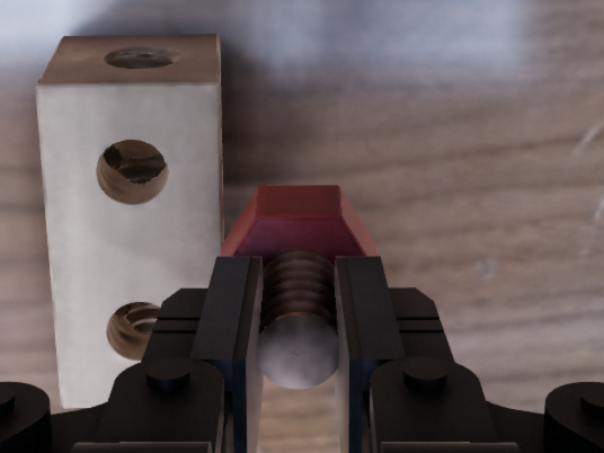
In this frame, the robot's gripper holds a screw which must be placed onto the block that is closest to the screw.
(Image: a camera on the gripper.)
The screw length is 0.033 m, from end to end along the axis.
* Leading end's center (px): (299, 244)
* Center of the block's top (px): (136, 254)
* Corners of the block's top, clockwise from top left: (33, 84), (221, 81), (227, 404), (59, 411)
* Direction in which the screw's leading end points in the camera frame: [0.00, -0.35, 0.94]
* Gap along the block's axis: 2 mm
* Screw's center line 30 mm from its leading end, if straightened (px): (314, 339)
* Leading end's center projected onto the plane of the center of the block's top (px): (298, 238)
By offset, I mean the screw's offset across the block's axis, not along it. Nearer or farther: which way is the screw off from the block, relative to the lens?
Nearer
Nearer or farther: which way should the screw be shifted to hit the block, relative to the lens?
Farther
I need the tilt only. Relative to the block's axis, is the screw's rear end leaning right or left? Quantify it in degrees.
Left, 4°
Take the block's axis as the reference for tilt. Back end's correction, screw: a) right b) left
a
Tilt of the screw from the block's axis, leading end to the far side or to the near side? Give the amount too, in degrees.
Near side, 2°
